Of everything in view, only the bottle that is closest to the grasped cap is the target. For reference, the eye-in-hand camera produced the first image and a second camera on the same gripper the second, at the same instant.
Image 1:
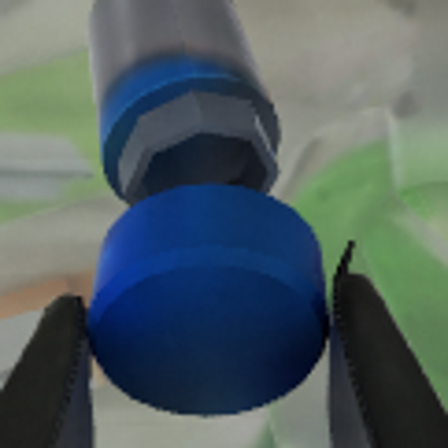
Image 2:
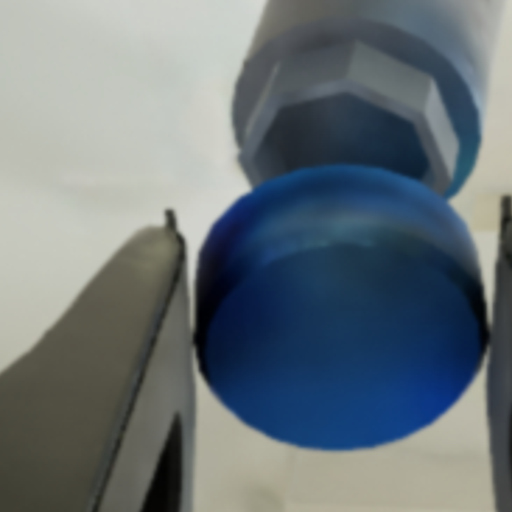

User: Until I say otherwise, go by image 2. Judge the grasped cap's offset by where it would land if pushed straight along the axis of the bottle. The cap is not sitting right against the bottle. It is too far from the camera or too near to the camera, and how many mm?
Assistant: Too far from the camera, by 1.4 mm.
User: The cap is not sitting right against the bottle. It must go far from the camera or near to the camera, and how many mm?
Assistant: Near to the camera, by 1.4 mm.
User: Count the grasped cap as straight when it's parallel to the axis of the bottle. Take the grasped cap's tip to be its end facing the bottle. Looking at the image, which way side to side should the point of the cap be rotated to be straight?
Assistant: Right
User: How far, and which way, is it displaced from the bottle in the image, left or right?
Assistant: 2.1 mm right
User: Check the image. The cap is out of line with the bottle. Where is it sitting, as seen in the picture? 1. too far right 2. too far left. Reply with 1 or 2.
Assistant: 1
